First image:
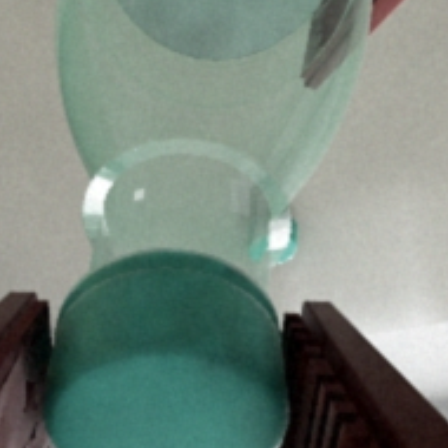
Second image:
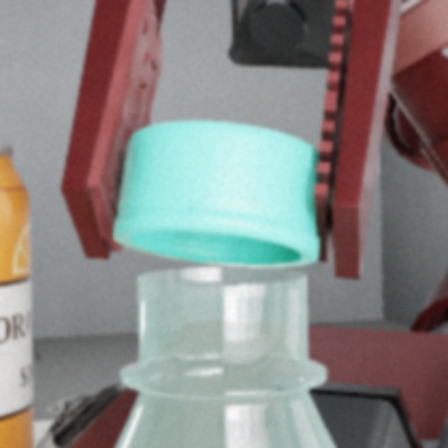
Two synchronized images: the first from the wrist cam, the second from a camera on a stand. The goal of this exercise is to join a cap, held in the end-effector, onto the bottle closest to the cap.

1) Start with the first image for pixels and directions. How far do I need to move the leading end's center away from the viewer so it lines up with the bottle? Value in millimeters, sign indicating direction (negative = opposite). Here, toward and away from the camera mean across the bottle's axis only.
-2.3

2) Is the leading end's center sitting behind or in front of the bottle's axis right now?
Behind
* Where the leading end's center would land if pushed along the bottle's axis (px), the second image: x=217, y=370
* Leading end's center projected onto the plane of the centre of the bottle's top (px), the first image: x=179, y=243

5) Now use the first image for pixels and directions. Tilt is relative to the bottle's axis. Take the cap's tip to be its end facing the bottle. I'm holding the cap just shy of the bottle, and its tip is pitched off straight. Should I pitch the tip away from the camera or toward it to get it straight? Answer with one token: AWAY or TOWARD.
TOWARD
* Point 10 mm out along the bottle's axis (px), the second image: x=222, y=306
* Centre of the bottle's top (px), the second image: x=223, y=367
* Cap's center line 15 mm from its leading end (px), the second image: x=224, y=158
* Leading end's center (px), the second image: x=215, y=248
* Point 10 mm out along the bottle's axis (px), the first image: x=178, y=283

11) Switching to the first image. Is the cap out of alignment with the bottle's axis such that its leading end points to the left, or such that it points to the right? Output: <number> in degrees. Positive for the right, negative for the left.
-3

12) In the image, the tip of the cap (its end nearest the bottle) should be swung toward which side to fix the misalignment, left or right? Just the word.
right
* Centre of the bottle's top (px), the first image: x=184, y=234
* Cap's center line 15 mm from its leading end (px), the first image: x=164, y=421
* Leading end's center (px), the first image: x=167, y=343
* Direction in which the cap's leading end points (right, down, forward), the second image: [-0.10, 0.96, -0.24]

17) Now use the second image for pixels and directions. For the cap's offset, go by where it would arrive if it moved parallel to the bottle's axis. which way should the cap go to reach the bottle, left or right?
right

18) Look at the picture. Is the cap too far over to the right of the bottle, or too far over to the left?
left
